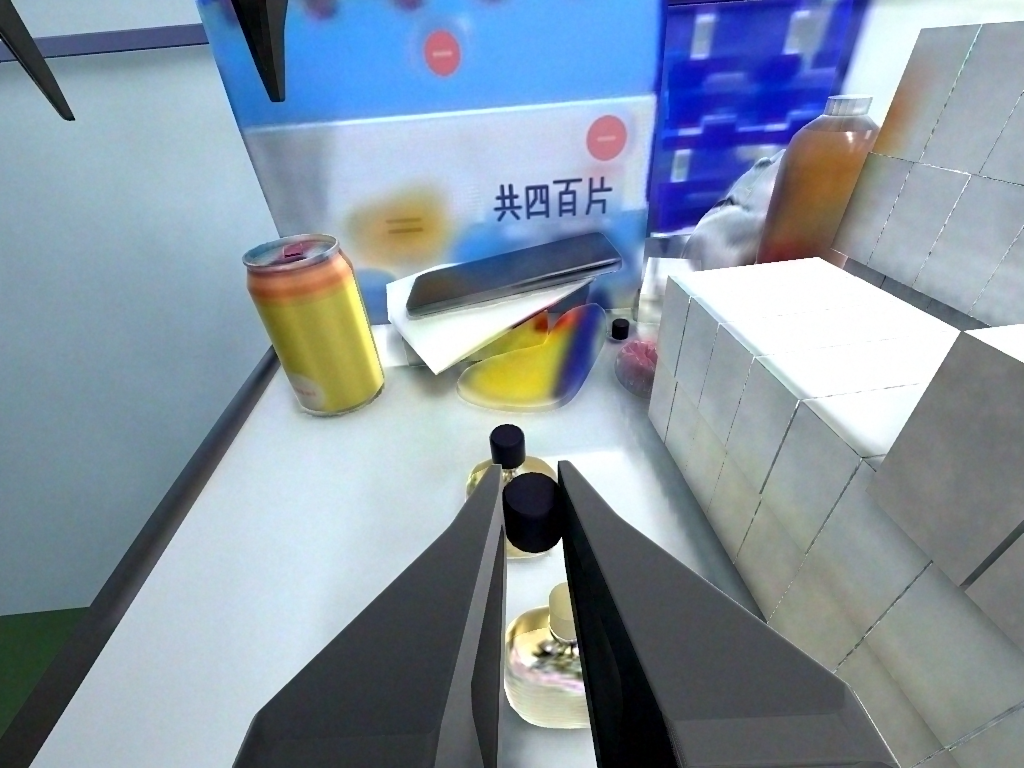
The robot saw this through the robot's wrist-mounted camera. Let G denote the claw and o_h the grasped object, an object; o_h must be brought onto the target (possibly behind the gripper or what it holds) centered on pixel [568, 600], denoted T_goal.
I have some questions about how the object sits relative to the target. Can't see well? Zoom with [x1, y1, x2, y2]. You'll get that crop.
[440, 420, 660, 640]
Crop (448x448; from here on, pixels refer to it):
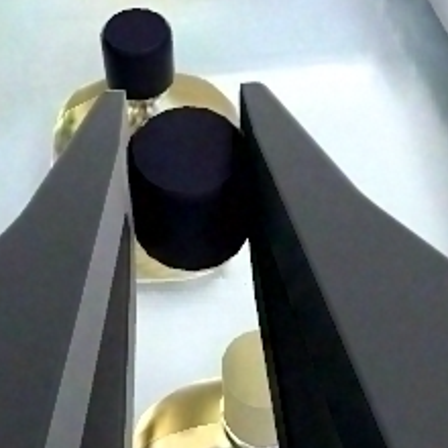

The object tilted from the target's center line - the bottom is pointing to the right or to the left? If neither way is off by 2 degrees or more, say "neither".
neither

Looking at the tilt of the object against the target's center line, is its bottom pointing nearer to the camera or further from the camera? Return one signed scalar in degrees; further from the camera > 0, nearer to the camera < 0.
-0.7

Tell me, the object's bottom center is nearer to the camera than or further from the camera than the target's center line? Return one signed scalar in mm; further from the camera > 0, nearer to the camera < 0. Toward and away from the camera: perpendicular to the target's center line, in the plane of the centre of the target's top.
2.3

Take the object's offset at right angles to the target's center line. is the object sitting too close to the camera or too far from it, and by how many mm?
too far from the camera, 2.3 mm
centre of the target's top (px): [261, 367]
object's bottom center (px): [191, 220]
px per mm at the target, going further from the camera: 6.8
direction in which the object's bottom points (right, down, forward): [0.07, 0.81, 0.58]
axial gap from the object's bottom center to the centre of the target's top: 31.6 mm
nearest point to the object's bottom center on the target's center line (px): [262, 236]
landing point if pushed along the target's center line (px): [200, 351]
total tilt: 0.8 degrees
